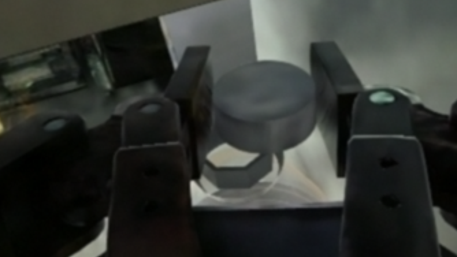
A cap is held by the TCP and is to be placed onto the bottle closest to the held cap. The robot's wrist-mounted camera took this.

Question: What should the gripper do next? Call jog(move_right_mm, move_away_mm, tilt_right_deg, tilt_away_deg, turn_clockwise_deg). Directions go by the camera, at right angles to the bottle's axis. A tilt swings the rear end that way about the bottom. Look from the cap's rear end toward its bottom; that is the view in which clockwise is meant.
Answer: jog(-9.9, -2.5, -2, -6, 0)
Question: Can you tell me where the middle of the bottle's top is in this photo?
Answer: (233, 141)
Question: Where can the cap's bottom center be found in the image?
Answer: (265, 120)
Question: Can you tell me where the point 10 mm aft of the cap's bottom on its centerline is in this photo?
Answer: (263, 91)
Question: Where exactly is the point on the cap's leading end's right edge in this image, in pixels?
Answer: (315, 113)
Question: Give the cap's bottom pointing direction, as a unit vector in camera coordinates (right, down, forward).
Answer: [0.09, 0.82, 0.57]
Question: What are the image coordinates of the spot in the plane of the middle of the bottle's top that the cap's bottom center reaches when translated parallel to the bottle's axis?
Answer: (267, 129)
